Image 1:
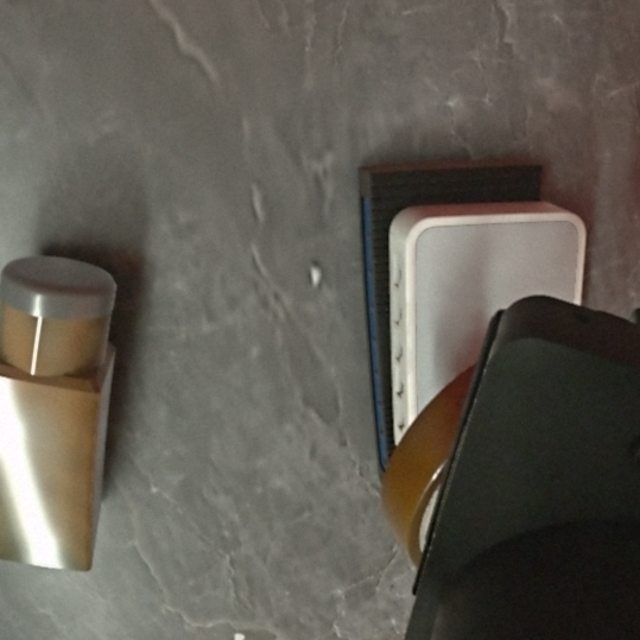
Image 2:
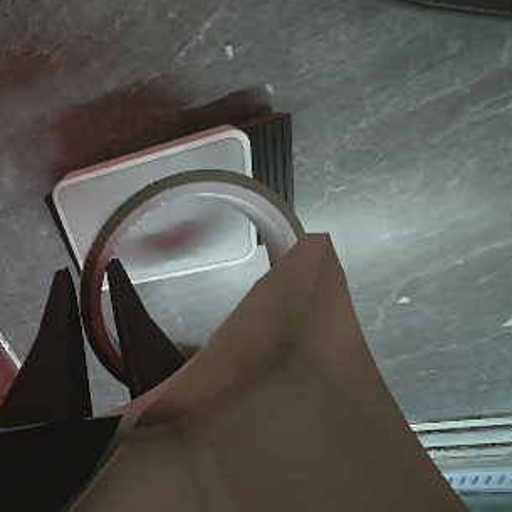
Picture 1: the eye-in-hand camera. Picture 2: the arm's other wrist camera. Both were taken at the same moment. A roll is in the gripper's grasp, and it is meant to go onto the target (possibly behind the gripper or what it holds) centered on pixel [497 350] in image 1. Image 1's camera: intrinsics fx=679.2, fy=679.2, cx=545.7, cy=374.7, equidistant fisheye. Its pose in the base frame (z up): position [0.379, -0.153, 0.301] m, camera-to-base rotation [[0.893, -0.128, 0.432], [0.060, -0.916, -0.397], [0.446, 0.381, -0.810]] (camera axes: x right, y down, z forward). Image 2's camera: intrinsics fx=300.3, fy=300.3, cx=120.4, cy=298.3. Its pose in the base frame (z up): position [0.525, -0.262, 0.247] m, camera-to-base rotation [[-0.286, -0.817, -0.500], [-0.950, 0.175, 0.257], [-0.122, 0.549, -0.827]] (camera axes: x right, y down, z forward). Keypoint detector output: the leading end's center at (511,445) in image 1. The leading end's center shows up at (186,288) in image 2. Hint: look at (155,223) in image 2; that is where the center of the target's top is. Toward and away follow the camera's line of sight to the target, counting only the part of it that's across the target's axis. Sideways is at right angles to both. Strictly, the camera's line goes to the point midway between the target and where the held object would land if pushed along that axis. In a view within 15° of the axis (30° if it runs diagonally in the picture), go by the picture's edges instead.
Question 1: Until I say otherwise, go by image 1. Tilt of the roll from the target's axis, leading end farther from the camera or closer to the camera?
Closer

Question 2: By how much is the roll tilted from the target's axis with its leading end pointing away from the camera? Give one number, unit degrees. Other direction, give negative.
-22

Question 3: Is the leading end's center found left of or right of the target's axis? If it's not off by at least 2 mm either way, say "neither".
Left
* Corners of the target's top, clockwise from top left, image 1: (405,217), (589,211), (569,453), (410,484)
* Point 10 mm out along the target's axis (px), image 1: (508,360)
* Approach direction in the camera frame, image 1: [-0.45, -0.38, 0.81]
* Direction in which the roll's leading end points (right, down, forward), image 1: [-0.59, -0.61, 0.53]
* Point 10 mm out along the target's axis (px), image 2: (154,230)
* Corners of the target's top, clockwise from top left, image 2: (45,185), (250,122), (258,260), (89,293)
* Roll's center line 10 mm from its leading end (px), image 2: (195,294)
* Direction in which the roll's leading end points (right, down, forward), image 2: [-0.12, -0.28, 0.95]
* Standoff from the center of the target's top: 48 mm
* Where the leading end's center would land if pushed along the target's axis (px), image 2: (181,244)
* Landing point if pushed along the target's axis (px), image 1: (458,384)
